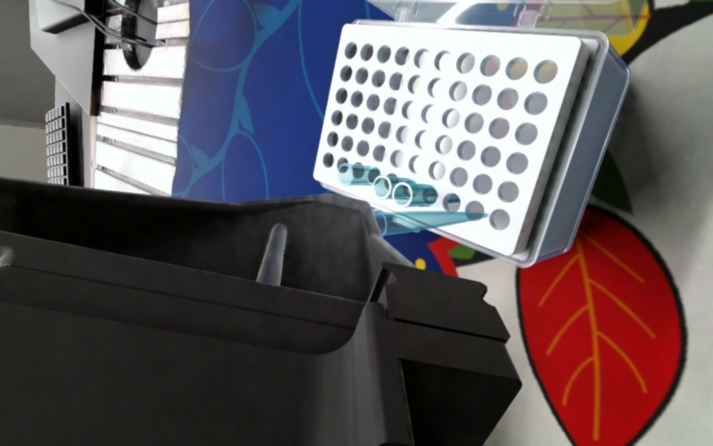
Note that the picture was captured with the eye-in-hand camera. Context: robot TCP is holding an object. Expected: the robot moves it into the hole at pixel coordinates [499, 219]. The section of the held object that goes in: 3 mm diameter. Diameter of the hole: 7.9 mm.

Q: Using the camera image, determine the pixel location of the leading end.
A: [487, 215]
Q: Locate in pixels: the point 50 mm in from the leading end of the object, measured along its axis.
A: [382, 223]
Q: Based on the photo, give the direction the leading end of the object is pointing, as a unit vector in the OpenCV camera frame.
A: [0.81, -0.06, 0.58]
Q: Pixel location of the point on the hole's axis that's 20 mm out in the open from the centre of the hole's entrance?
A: [474, 221]
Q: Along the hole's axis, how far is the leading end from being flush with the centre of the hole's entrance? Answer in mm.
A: 2.6 mm
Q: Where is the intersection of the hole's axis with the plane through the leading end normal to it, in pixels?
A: [496, 219]
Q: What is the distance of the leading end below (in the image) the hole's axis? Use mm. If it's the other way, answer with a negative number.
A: -2.0
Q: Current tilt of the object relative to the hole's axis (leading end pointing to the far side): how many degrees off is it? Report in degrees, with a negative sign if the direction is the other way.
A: -12
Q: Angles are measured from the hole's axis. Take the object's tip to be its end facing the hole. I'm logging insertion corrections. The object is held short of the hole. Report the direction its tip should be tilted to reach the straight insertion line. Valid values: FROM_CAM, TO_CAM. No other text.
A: FROM_CAM
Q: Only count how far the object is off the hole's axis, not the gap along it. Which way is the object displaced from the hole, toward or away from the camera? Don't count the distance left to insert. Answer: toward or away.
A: away
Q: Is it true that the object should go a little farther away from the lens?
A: No
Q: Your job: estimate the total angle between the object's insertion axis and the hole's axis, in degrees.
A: 12 degrees
